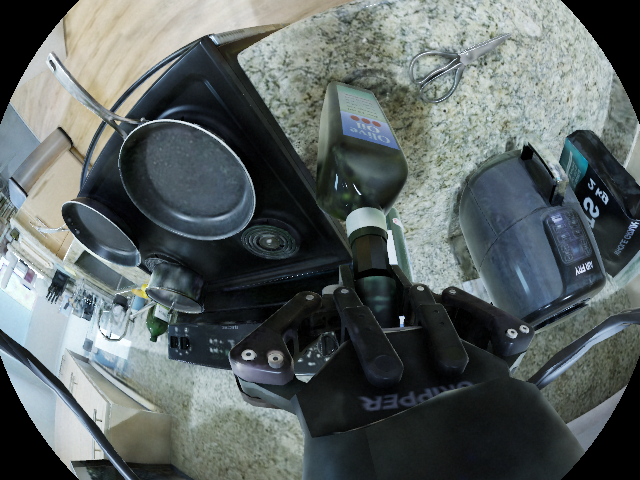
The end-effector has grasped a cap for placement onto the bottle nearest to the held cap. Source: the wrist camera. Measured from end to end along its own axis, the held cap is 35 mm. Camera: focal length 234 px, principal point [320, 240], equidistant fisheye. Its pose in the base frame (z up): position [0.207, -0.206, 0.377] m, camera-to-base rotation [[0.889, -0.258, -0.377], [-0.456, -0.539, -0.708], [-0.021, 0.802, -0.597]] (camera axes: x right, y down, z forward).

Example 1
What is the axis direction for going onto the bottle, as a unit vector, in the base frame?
[0.00, 0.00, -1.00]
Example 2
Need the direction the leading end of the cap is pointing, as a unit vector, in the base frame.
[0.02, 0.07, -1.00]
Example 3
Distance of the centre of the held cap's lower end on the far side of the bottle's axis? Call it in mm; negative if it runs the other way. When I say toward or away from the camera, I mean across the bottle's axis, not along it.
0.3
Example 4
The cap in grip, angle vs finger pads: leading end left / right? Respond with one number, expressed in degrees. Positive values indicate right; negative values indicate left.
0
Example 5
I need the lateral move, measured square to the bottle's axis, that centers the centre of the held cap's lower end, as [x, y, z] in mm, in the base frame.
[0.6, 0.2, 0.0]
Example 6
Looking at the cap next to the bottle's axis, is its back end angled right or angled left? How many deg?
0 degrees
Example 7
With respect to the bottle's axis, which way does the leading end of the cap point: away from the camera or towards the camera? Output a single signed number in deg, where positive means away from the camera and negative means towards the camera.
-4
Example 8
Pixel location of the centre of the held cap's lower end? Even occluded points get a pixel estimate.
[372, 285]
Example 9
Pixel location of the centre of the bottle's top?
[372, 277]
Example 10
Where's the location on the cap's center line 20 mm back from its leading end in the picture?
[375, 314]
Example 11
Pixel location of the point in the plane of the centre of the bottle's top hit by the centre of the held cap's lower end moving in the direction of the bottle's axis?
[371, 277]
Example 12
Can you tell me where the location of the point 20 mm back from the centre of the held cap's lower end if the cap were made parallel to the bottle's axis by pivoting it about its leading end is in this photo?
[375, 313]
